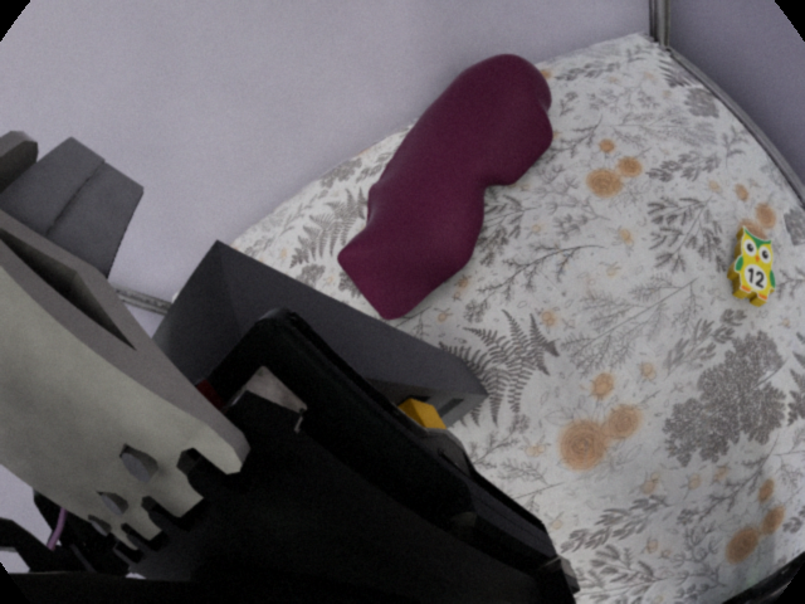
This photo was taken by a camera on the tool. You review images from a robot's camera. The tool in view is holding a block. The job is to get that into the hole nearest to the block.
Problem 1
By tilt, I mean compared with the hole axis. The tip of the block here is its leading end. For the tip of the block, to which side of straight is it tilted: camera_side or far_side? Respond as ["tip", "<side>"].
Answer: ["tip", "far_side"]

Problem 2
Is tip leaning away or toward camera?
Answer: away

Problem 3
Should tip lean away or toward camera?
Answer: toward

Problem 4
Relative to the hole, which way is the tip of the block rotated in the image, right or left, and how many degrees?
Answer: Right, 4 degrees
